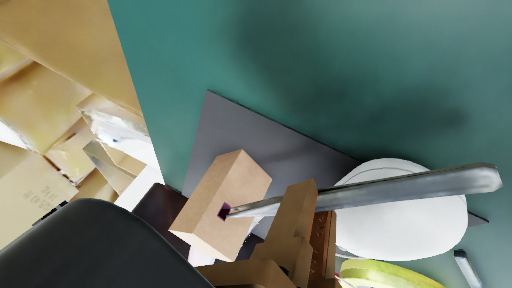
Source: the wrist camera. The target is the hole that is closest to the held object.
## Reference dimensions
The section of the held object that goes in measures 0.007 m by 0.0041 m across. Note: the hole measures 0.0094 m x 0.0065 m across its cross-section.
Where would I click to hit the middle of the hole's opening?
(224, 211)
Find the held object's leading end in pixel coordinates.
(228, 212)
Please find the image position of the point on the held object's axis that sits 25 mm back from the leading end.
(255, 208)
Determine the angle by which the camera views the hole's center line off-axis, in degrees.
34
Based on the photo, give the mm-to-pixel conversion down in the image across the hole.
1.5
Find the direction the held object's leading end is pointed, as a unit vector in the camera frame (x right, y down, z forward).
[-0.70, 0.27, 0.66]
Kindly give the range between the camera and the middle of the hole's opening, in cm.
17.3 cm
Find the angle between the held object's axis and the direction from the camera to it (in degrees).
39
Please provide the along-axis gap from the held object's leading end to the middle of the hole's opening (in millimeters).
5
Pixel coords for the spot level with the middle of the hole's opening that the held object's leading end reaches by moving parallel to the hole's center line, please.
(224, 212)
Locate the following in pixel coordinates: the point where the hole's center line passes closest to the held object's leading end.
(228, 211)
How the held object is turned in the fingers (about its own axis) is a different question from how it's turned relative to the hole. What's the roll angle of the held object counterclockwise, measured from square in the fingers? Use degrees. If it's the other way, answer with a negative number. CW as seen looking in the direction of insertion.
-1
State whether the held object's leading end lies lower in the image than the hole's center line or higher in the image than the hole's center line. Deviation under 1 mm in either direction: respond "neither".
neither
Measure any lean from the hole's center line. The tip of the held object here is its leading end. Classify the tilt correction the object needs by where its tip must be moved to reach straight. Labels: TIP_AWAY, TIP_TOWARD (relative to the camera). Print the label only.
TIP_AWAY
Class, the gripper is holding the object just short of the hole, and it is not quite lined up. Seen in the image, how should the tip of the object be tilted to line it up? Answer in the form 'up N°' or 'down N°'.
up 6°
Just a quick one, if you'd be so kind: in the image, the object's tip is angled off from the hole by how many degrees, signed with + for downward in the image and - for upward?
+6°
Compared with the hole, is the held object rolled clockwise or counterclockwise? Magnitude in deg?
11° clockwise
